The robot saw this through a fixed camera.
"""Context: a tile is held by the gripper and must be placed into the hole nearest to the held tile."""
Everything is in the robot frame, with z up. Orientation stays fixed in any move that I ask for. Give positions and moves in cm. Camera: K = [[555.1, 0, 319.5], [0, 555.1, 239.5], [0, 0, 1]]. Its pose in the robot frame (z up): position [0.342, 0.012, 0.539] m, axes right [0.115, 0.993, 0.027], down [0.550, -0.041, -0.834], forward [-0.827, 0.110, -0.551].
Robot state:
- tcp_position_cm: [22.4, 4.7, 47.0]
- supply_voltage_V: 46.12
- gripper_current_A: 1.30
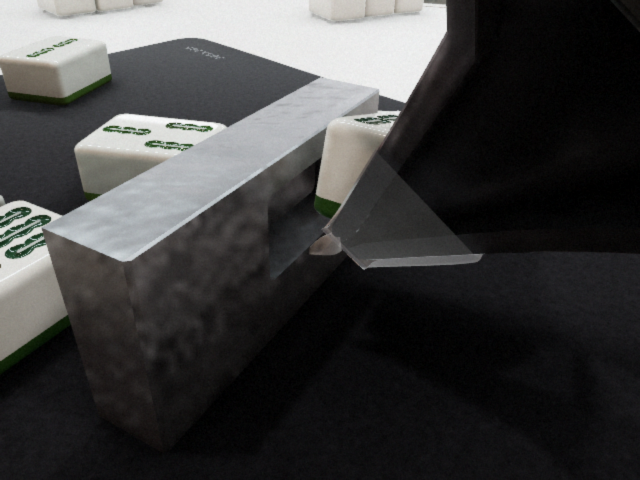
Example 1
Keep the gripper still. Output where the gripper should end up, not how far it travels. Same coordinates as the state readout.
[22.4, 4.7, 47.0]

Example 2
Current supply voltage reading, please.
46.12 V

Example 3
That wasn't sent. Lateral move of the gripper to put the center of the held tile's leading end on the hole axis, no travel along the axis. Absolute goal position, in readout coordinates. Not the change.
[23.1, 4.2, 46.0]
